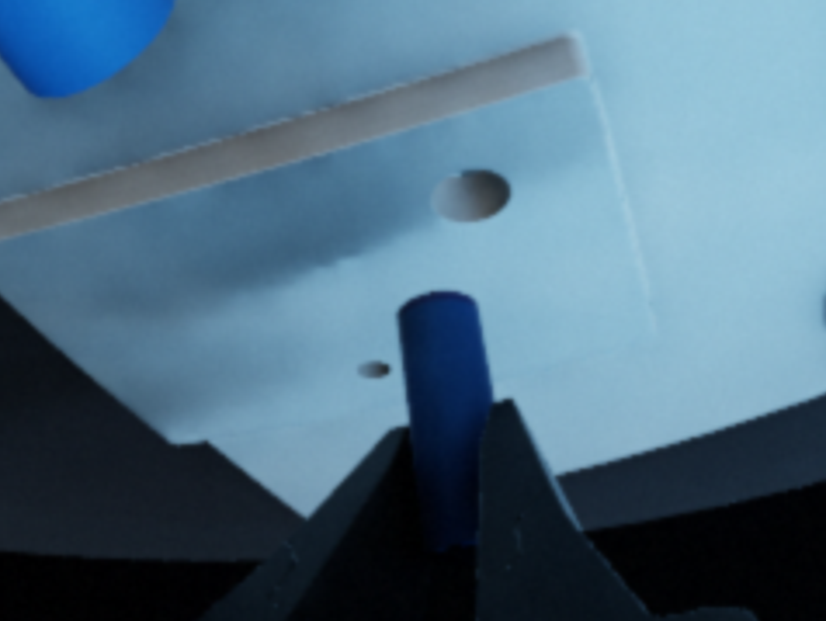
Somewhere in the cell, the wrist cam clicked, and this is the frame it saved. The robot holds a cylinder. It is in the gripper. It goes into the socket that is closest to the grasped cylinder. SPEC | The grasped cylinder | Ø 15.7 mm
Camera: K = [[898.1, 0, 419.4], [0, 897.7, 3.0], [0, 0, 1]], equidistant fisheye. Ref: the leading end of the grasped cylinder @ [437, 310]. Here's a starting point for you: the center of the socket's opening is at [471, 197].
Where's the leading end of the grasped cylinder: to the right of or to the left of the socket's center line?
Left
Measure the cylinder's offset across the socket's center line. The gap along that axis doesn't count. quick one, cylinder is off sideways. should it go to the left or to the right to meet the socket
to the right
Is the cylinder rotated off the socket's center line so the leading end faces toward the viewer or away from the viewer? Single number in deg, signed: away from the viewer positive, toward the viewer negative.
-4.1
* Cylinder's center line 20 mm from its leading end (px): [451, 403]
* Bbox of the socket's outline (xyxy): [431, 170, 510, 222]
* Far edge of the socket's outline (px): [473, 222]
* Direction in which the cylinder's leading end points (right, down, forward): [-0.11, -0.65, 0.76]
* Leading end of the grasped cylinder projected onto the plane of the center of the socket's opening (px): [425, 208]
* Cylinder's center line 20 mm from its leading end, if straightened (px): [447, 400]
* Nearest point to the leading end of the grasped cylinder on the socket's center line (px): [488, 299]
